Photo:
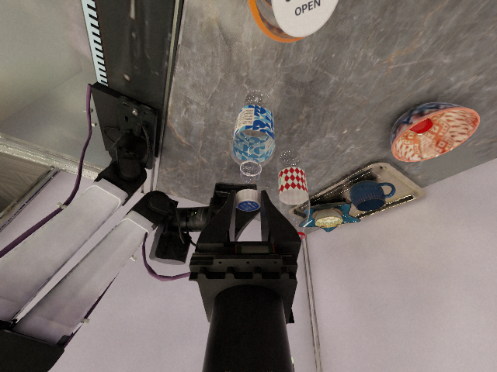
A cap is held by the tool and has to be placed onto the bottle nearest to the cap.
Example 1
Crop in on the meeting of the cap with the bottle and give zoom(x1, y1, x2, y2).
zoom(200, 140, 300, 240)
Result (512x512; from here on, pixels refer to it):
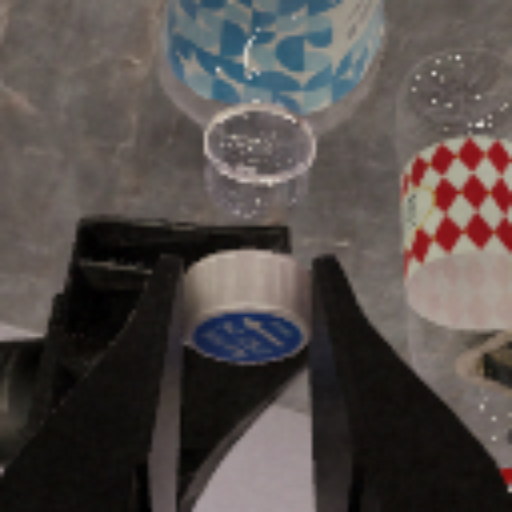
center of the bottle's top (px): (255, 191)
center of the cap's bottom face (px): (247, 282)
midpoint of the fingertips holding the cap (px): (247, 304)
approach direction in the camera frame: [0.07, -0.80, 0.60]
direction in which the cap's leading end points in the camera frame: [0.00, -0.83, 0.55]
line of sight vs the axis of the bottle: 51°
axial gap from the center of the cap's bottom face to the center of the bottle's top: 28.3 mm
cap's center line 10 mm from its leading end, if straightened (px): (244, 318)
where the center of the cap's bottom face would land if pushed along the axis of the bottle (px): (255, 191)
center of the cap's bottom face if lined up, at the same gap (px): (247, 283)
